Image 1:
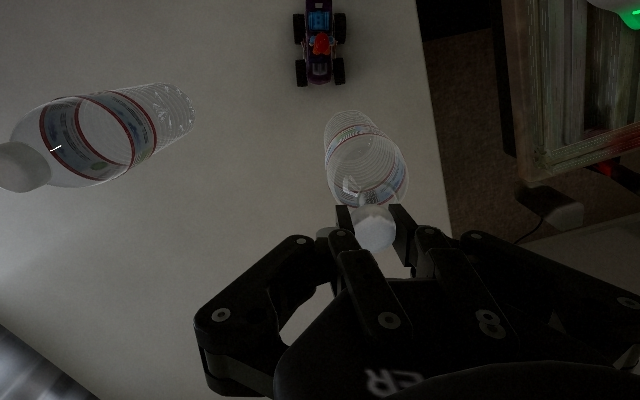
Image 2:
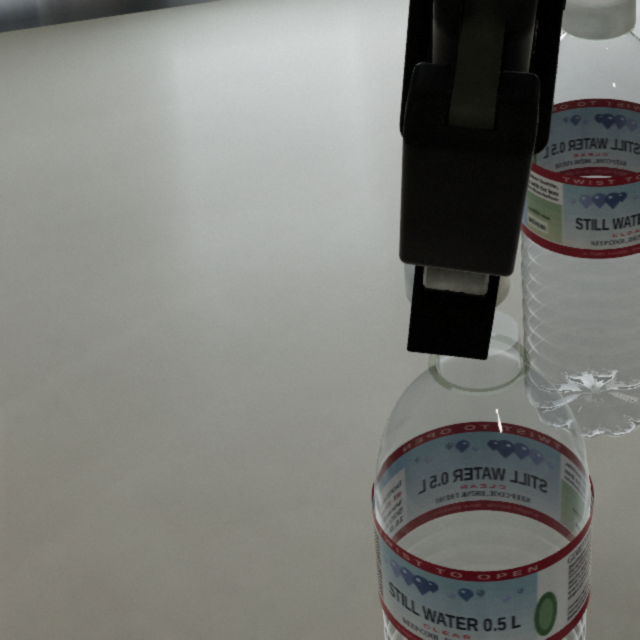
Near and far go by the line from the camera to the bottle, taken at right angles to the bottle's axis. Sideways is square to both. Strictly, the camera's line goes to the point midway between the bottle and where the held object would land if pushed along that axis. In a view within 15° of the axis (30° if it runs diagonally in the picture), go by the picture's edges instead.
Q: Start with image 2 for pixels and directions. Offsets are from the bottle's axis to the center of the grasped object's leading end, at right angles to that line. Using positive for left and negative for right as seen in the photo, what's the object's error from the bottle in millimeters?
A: +5 mm
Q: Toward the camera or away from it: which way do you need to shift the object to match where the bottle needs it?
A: Toward
